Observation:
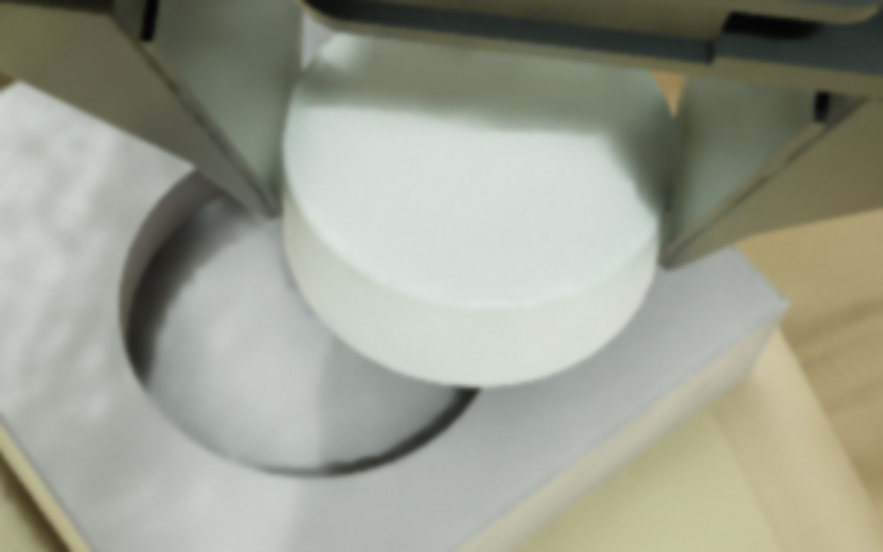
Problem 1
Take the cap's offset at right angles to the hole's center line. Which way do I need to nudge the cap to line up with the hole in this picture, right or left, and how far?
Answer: Left, 18 mm
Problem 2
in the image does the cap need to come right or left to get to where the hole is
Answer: left
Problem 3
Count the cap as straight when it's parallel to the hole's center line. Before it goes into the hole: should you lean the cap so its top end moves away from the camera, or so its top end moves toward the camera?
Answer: toward
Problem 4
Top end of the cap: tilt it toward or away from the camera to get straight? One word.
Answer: toward
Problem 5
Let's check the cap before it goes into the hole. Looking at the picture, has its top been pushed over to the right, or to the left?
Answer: Left
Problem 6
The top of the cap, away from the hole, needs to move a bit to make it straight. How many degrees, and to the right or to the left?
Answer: 2° to the right
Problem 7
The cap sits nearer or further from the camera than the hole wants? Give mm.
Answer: Further, 8 mm.
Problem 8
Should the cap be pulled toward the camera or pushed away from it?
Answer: pulled
